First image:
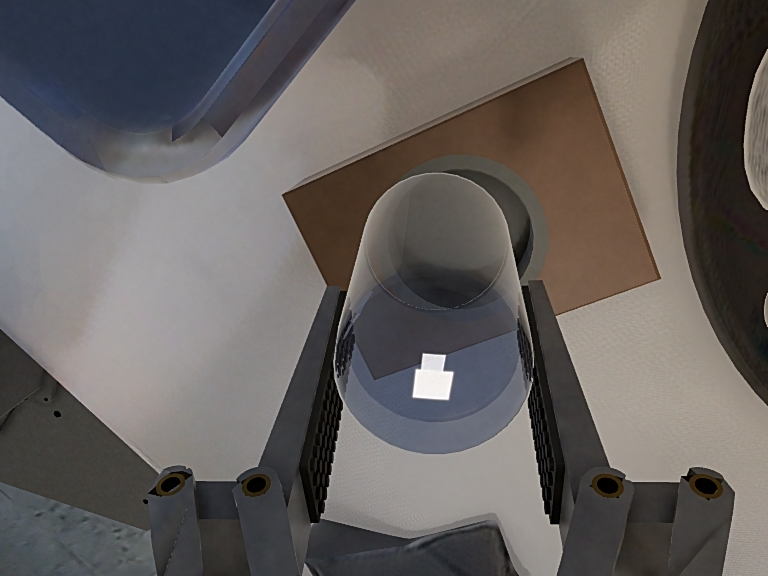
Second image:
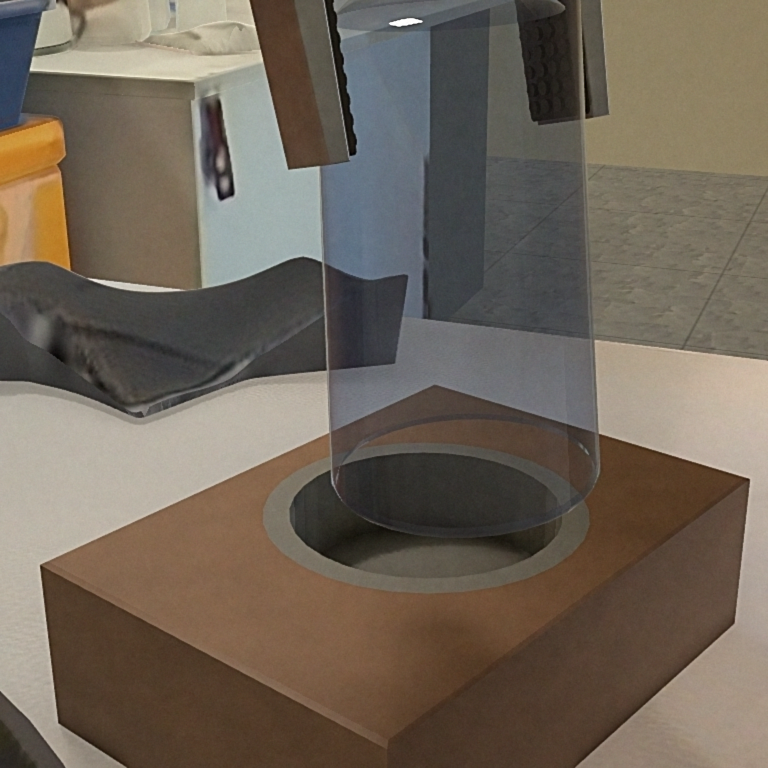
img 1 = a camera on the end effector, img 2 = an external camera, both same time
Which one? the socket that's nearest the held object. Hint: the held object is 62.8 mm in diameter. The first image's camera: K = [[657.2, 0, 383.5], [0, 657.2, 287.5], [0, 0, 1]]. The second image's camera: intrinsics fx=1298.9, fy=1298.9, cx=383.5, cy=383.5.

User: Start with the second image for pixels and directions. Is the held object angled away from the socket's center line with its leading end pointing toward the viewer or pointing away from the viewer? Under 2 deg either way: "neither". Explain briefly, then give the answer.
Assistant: Leading end at (464, 473)
50 mm back along its center line: (456, 270)
If it were straight, that would be at (468, 268)
The difference has a component of 1.5 px toward the viewer
At about 1.29 px/mm, that's 1.5 / 1.29 = 1.2 mm
Its tail end leans asin(1.2 / 50) = 1° that way, so its leading end points away from the viewer
So: neither

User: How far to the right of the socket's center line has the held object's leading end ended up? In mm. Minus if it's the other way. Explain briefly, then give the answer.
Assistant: Leading end at (464, 473), socket at (425, 509)
Gap along the axis ≈ 7.5 mm
Pushed straight in, it lands at (464, 501)
Its miss has a component of 38.6 px to the right
Scale that way ≈ 4.24 px/mm
Offset = 38.6 / 4.24 = 9.1 mm
So: 9.1

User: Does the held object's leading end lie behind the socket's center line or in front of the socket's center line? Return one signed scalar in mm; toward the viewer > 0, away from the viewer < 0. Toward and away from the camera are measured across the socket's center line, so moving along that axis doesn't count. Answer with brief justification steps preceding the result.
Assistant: The second image: leading end at (464, 473), socket at (425, 509)
The first image: leading end at (435, 244), socket at (459, 241)
Let g be the gap along the axis, d the offset away from the second image's camera, and s the offset to the right in the second image
s ≈ 9.1 mm
In the second image it looks 8.5 mm out along the axis: 0.89 g + 0.46 d - 0.01 s = 8.5
In the first image it looks 2.4 mm out along the axis: 0.27 g + 0.89 d - 0.38 s = 2.4
Solving: g = 7.4 mm, d = 4.3 mm
So: -4.3

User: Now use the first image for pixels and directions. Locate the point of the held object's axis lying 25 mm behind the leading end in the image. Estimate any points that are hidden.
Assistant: (435, 262)

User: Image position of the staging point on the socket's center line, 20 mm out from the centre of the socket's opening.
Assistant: (457, 254)

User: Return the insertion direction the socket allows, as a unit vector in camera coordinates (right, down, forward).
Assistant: [0.14, -0.33, 0.93]

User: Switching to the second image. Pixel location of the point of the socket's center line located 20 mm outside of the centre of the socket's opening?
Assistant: (426, 431)

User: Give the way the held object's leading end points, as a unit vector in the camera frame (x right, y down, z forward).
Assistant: [0.06, 0.92, 0.39]

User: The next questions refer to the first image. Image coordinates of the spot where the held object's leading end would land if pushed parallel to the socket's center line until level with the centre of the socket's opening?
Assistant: (436, 239)
